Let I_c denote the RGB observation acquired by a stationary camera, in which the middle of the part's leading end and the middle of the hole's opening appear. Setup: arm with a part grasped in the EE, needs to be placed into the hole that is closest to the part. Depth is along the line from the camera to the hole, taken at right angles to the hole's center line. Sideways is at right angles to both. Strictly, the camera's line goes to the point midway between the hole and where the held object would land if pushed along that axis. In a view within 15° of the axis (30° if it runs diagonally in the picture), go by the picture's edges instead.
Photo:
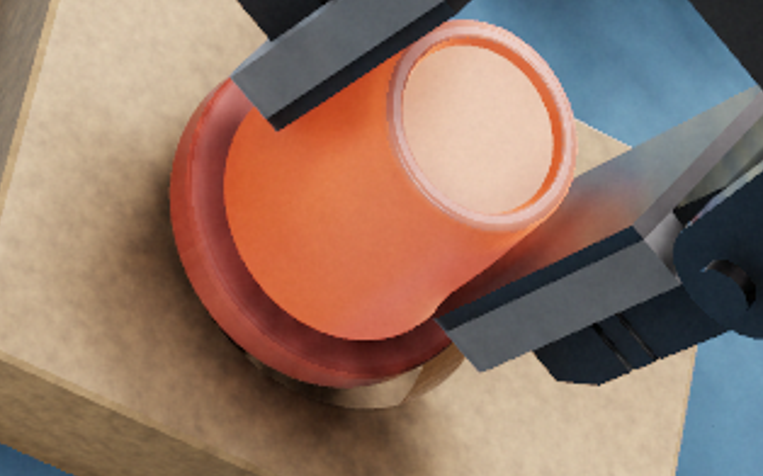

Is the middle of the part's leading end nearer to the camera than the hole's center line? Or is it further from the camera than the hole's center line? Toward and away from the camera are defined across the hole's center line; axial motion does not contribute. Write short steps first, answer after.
Leading end at [322, 222], hole at [335, 234]
Gap along the axis ≈ 3.6 mm
Pushed straight in, it lands at [303, 235]
Its miss has a component of 26.6 px nearer to the camera
Scale that way ≈ 8.12 px/mm
Offset = 26.6 / 8.12 = 3.3 mm
Answer: nearer
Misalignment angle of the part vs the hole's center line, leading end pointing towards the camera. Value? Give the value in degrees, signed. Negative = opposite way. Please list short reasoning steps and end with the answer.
Leading end at [322, 222]
30 mm back along its center line: [480, 127]
If it were straight, that would be at [490, 105]
The difference has a component of 20.4 px nearer to the camera
At about 8.43 px/mm, that's 20.4 / 8.43 = 2.4 mm
Its tail end leans asin(2.4 / 30) = 5° that way, so its leading end points further from the camera
Answer: -5
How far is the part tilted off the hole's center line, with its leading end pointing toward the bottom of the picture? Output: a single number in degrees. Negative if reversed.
-2
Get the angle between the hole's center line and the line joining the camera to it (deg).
38°
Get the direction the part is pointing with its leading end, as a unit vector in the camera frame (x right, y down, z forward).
[-0.46, 0.26, 0.85]
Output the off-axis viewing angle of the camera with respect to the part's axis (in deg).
33°
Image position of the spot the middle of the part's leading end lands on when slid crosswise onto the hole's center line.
[354, 221]
